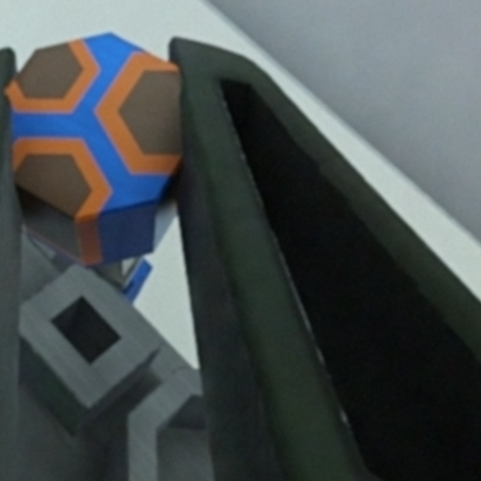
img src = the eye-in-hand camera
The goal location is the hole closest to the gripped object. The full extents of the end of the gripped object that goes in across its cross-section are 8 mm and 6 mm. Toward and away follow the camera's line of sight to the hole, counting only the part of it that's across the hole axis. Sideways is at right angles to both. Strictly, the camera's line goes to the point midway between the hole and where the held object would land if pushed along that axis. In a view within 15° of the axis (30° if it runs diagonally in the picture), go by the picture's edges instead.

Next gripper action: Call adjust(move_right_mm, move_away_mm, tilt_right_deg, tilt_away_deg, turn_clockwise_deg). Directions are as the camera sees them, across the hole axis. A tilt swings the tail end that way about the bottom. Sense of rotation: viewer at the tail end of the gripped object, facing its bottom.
adjust(1.5, 0.9, 7, 19, 15)
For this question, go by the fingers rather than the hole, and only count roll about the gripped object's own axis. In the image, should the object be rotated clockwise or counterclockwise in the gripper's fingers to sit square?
counterclockwise
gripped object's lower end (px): (108, 255)
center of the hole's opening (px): (85, 329)
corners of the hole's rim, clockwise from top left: (48, 320), (82, 294), (122, 337), (89, 365)
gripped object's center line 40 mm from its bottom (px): (94, 131)
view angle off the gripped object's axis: 15°
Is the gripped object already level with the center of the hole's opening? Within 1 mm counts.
no
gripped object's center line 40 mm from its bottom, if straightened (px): (204, 42)
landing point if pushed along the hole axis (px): (74, 329)
